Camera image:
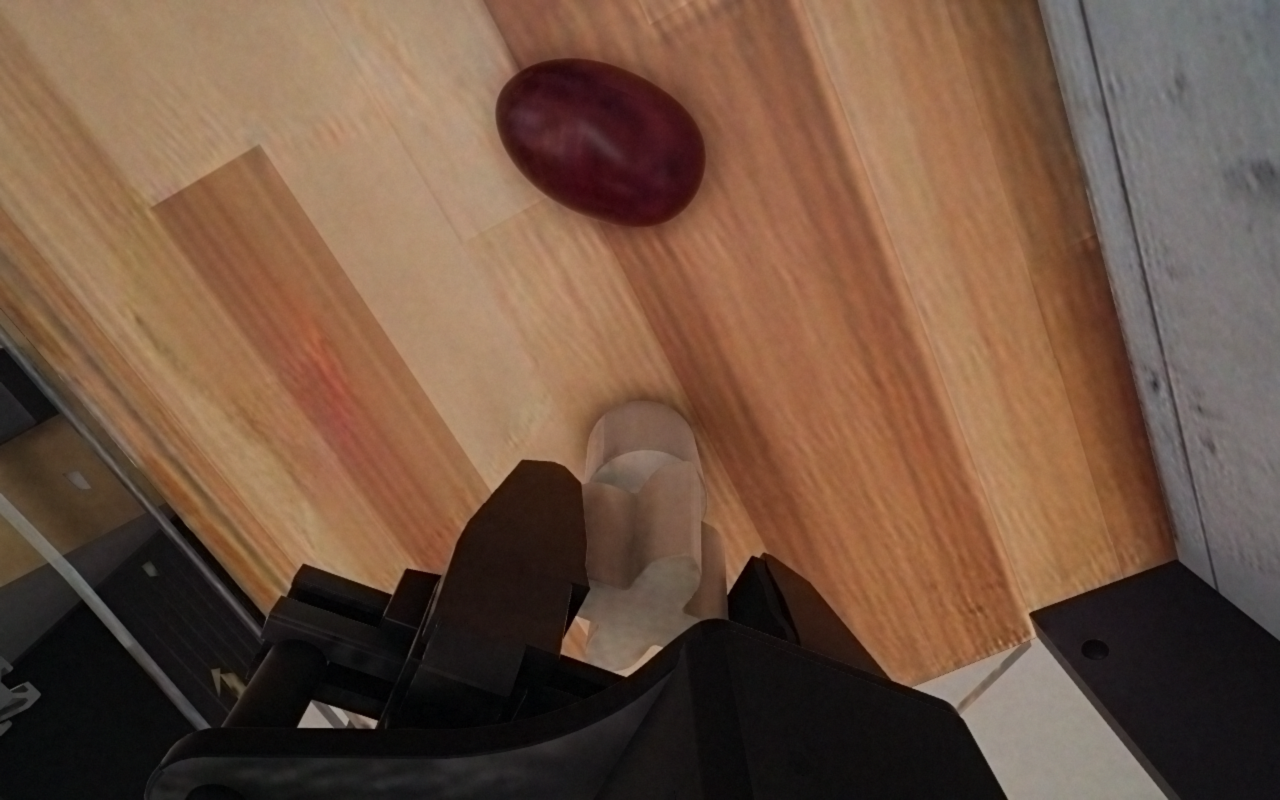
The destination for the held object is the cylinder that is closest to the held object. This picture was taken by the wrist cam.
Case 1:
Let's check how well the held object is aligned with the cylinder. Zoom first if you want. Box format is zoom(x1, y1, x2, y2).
zoom(490, 260, 930, 700)
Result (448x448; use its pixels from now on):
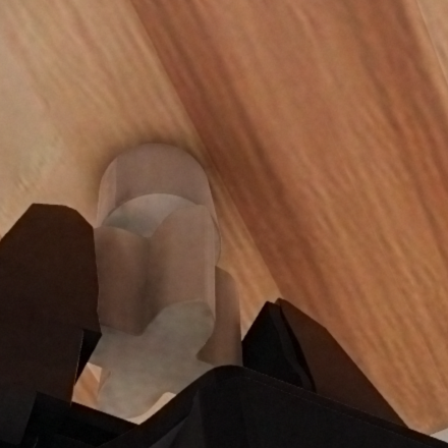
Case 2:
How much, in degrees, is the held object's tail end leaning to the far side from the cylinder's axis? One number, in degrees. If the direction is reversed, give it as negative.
11
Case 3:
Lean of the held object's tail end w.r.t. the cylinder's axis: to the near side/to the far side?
far side
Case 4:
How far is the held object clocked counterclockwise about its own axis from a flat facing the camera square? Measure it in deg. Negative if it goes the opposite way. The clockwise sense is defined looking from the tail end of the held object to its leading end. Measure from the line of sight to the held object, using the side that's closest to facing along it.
22
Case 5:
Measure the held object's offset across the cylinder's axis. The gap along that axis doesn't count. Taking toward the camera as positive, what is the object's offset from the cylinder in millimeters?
9.9 mm
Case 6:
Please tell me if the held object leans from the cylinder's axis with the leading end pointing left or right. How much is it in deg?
6° right
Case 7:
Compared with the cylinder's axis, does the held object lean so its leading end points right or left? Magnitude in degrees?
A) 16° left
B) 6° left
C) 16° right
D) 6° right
D
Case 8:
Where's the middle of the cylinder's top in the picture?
(158, 249)
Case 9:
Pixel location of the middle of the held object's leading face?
(160, 264)
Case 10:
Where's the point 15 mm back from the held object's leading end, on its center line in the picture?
(156, 322)
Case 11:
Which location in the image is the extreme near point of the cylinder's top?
(154, 191)
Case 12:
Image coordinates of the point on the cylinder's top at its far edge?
(162, 303)
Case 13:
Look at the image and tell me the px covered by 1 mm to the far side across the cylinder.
3.9
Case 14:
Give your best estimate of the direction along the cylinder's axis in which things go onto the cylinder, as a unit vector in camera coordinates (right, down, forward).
[-0.03, -0.37, 0.93]
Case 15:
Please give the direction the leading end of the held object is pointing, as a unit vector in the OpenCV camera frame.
[0.06, -0.53, 0.84]
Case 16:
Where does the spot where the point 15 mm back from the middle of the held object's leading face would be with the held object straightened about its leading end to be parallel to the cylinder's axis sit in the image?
(164, 309)
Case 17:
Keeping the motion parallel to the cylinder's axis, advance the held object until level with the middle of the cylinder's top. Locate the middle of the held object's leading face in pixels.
(156, 210)
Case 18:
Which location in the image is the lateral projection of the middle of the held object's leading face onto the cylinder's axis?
(162, 308)
